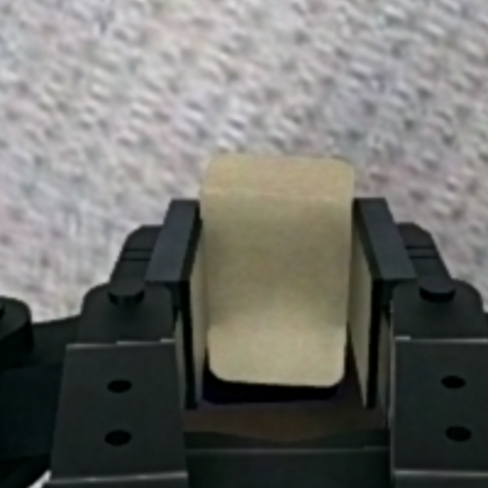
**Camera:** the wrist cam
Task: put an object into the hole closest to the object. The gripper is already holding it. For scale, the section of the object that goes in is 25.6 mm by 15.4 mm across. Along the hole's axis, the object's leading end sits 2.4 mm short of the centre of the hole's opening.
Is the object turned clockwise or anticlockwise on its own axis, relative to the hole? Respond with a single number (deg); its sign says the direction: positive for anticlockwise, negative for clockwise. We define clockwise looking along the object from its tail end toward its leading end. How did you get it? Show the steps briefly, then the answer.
Across its leading end, its midline runs from (213, 355) to (343, 364)
Matched to the hole, that would run from (212, 362) to (343, 358)
So it's rolled about 8° clockwise
Final answer: -8
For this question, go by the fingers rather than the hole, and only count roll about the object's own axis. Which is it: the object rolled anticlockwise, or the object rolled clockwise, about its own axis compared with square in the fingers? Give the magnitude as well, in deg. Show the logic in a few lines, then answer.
Across its leading end, its midline runs from (213, 355) to (343, 364)
Square in the fingers, that would run from (212, 360) to (343, 359)
So it's rolled about 7° clockwise
Final answer: clockwise, 7 degrees
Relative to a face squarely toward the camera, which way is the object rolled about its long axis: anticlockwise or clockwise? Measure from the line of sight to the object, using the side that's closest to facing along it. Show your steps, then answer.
Across its leading end, its midline runs from (213, 355) to (343, 364)
Square to the camera, that would run from (212, 360) to (343, 360)
So it's rolled about 6° clockwise
Final answer: clockwise
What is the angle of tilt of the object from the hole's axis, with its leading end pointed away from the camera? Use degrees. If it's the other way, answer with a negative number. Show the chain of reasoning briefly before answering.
If it were straight, the object would be seen about 46° from end-on
It's seen about 48° from end-on
Its tail end leans 48 - 46 = 2° further from the camera, so its leading end points nearer to the camera
Final answer: -2
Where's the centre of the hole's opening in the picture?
(269, 369)
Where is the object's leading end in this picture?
(278, 360)
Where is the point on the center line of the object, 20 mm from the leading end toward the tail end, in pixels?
(277, 278)
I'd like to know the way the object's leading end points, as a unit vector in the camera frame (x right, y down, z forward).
[0.00, 0.87, 0.49]
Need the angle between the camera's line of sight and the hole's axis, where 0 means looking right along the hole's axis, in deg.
45 degrees
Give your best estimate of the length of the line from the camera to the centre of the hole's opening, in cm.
17.2 cm
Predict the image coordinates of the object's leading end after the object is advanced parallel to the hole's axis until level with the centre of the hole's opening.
(278, 369)
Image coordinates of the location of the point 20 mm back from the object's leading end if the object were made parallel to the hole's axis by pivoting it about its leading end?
(277, 280)
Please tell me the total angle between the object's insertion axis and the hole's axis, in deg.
2 degrees
